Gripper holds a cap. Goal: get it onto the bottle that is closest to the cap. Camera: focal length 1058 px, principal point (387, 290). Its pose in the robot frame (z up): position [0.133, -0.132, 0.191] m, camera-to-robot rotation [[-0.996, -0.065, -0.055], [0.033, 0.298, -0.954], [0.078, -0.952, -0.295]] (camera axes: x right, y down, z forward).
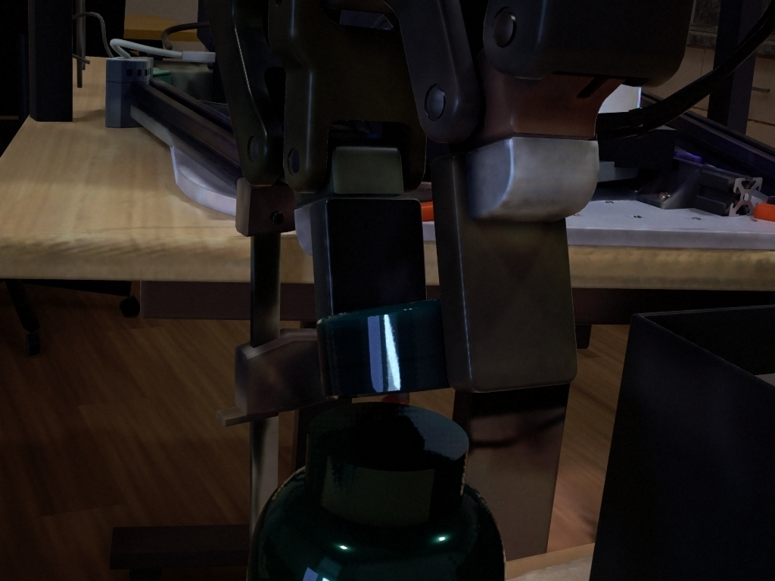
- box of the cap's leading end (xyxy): [323, 371, 548, 399]
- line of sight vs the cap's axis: 88 deg
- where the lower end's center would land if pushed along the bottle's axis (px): (428, 457)
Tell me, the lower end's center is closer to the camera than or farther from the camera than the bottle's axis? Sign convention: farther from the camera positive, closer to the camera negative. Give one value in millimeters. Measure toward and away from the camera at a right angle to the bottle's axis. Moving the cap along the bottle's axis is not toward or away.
-8
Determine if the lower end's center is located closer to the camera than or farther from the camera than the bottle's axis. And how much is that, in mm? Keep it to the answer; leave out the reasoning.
closer, 8 mm
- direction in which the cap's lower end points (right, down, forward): [0.12, 0.99, -0.06]
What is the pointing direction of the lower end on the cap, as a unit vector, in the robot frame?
[-0.18, 0.35, -0.92]
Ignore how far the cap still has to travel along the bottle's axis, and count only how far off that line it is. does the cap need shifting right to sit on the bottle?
no
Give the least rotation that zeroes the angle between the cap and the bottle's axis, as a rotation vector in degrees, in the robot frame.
[-21, -11, 0]
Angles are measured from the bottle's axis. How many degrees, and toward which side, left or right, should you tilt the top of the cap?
12 degrees, right
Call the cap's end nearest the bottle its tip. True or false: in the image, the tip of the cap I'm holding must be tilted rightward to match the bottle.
False
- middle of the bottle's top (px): (388, 434)
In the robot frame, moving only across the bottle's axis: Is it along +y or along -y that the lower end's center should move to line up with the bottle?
-y
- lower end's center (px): (435, 385)
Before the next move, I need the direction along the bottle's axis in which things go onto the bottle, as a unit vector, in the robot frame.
[0.00, 0.00, -1.00]
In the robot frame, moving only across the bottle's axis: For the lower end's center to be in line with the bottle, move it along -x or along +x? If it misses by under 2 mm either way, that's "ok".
+x
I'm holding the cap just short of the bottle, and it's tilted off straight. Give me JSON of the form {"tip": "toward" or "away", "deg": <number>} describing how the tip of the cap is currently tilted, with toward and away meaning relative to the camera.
{"tip": "toward", "deg": 20}
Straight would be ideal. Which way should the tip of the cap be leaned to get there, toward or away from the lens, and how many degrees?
Away from the lens, 20°
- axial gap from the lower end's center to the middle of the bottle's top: 14 mm
